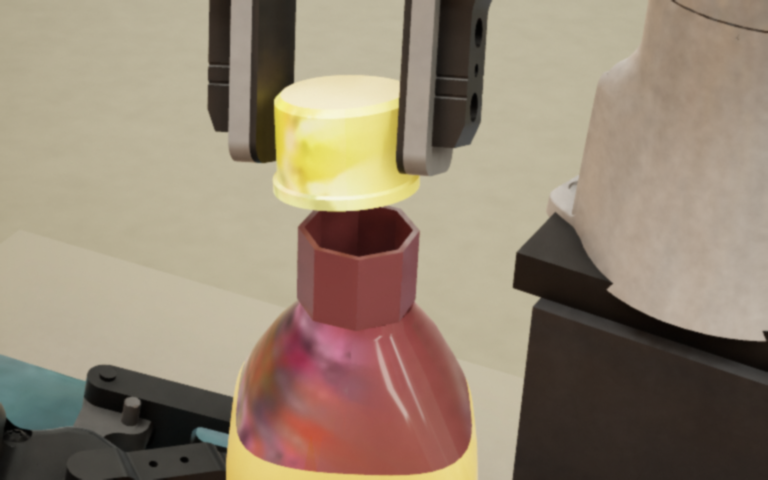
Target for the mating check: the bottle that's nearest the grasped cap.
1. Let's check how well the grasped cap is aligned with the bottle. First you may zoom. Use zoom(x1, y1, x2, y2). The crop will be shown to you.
zoom(200, 0, 510, 310)
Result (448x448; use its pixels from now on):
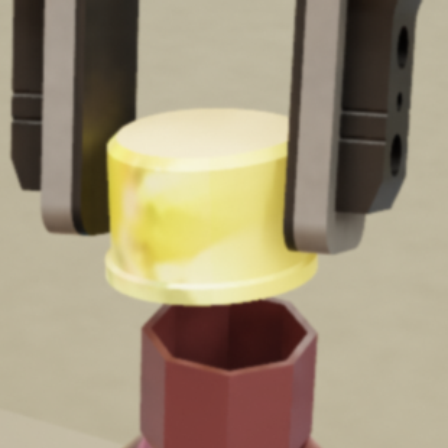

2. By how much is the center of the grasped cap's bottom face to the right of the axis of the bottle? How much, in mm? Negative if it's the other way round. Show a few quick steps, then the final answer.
Leading end at (211, 271), bottle at (229, 329)
Gap along the axis ≈ 9.9 mm
Pushed straight on, it lands at (209, 325)
Its miss has a component of 19.7 px to the left
Scale that way ≈ 6.3 px/mm
Offset = 19.7 / 6.3 = 3.1 mm
So: -3.1

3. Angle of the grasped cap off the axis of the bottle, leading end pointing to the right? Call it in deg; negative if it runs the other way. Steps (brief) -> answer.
Leading end at (211, 271)
20 mm back along its center line: (206, 148)
If it were straight, that would be at (216, 155)
The difference has a component of 9.9 px to the left
At about 6.58 px/mm, that's 9.9 / 6.58 = 1.5 mm
Its top leans asin(1.5 / 20) = 4° that way, so its leading end points to the right
So: 4

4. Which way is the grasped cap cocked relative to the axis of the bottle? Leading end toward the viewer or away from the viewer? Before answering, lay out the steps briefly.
Leading end at (211, 271)
20 mm back along its center line: (206, 148)
If it were straight, that would be at (216, 155)
The difference has a component of 8.5 px away from the viewer
At about 2.87 px/mm, that's 8.5 / 2.87 = 3.0 mm
Its top leans asin(3.0 / 20) = 9° that way, so its leading end points toward the viewer
So: toward

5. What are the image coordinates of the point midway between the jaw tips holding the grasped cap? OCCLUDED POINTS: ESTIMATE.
(205, 196)

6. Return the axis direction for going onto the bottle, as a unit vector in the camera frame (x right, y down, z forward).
[-0.04, 0.86, 0.51]

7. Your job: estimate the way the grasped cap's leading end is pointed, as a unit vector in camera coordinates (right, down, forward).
[0.03, 0.92, 0.38]

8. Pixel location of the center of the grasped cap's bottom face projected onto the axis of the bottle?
(231, 274)
